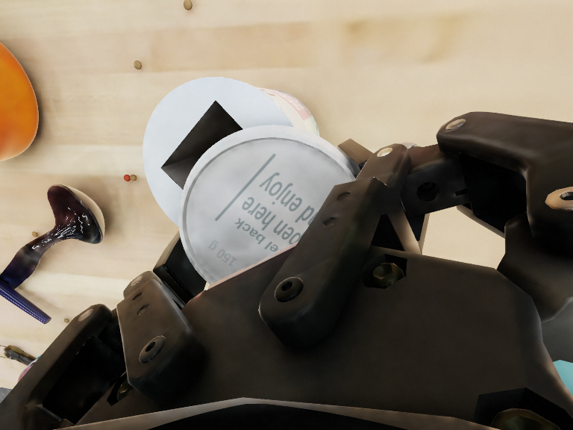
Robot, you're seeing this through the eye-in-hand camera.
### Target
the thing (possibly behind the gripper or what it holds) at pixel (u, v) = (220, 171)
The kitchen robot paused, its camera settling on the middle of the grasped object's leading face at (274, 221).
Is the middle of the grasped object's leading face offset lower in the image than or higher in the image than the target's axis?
Lower

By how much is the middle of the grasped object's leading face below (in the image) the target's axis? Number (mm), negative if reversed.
+19.3
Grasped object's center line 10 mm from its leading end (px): (273, 230)
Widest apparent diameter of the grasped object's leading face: 185 px
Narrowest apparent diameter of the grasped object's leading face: 172 px
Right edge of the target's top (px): (306, 174)
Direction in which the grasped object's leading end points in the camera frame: [-0.02, -0.36, 0.93]
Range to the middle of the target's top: 13.0 cm
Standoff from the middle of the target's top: 7.3 mm
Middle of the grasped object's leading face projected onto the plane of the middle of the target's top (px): (277, 215)
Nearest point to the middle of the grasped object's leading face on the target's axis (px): (213, 174)
